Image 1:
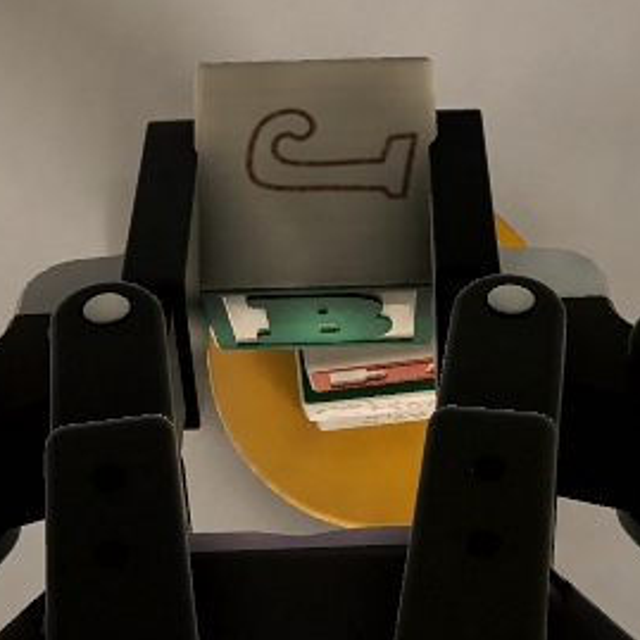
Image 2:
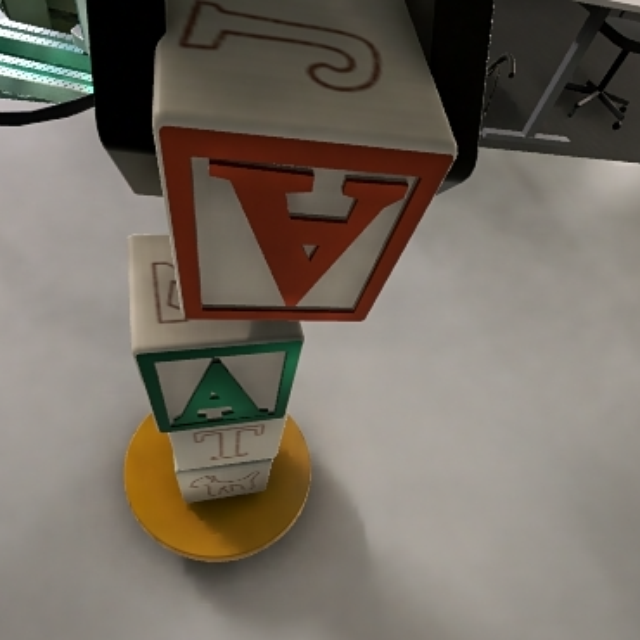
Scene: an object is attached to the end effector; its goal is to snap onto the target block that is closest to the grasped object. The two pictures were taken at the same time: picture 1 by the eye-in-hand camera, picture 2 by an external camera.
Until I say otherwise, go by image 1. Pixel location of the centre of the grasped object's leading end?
(323, 245)
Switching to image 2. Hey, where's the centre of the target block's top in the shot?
(212, 282)
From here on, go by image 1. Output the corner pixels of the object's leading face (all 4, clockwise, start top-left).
(216, 148), (427, 142), (435, 347), (216, 353)
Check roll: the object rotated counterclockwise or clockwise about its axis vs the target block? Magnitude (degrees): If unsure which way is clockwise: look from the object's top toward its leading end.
clockwise, 6 degrees
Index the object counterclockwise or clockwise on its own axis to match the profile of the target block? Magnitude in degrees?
counterclockwise, 6 degrees
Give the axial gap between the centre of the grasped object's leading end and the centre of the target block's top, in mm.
8 mm
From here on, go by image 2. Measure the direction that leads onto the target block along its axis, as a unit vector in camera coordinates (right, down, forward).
[-0.14, 0.49, 0.86]
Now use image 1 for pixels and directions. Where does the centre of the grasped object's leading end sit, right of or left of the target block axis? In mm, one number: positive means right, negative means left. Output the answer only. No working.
-10
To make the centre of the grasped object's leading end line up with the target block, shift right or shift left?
right
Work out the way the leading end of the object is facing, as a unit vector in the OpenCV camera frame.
[0.02, 0.33, 0.94]
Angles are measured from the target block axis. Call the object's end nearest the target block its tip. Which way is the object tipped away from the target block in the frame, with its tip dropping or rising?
dropping
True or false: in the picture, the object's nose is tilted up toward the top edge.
False
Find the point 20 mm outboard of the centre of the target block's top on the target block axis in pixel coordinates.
(399, 231)
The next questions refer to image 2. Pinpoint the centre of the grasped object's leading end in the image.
(270, 250)
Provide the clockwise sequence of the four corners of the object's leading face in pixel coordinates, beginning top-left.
(181, 181), (340, 194), (366, 324), (181, 322)
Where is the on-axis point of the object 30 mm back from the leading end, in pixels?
(302, 41)
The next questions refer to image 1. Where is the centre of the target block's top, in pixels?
(396, 257)
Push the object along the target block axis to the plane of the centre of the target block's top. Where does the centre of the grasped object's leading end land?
(325, 255)
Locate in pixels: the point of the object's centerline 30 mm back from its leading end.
(315, 169)
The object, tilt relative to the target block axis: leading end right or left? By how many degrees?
right, 1 degree
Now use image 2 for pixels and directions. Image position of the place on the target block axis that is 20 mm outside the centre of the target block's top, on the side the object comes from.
(207, 176)
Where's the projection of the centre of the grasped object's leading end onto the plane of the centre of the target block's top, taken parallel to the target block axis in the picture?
(266, 285)
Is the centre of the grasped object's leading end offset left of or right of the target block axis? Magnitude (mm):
right, 10 mm
